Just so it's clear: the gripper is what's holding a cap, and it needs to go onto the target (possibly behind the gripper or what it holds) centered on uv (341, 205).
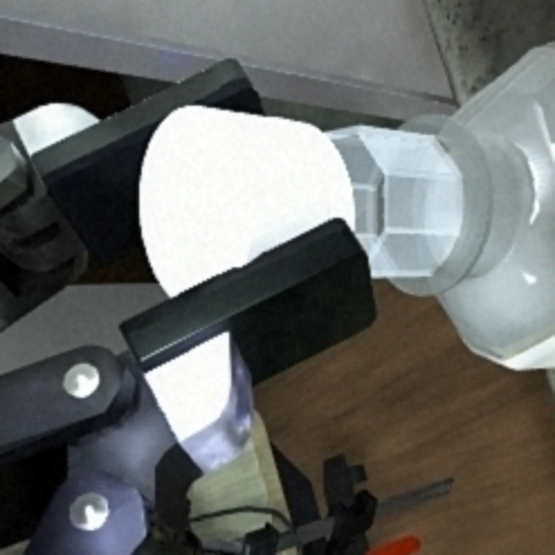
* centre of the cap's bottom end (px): (293, 222)
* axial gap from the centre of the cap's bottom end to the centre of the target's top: 9 mm
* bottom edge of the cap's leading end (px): (291, 316)
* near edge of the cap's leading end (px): (355, 227)
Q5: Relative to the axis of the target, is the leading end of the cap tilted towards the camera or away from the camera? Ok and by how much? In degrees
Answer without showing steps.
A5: 2 deg away
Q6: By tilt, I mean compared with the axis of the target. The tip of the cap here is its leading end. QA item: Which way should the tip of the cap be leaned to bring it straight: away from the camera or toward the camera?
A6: The tip should be leaned 2° toward the camera.
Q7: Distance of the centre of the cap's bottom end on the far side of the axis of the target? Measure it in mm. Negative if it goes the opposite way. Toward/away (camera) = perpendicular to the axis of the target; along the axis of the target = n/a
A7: 2
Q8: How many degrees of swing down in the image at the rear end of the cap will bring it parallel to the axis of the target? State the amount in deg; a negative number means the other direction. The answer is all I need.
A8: 1
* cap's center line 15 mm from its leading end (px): (219, 216)
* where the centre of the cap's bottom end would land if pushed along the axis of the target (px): (332, 224)
